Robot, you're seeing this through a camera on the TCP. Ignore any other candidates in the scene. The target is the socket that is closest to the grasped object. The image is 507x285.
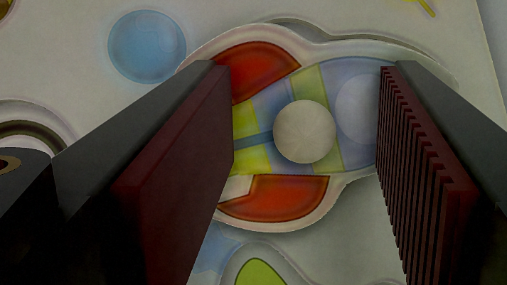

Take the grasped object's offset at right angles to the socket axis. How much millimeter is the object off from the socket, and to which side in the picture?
9.1 mm to the left
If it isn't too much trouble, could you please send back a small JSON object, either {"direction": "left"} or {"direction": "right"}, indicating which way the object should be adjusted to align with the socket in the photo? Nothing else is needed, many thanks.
{"direction": "right"}
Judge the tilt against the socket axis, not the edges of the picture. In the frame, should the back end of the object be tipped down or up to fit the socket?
up
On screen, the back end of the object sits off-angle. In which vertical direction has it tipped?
Down
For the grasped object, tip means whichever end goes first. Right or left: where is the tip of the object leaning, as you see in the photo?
right
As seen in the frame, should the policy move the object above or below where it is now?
Above
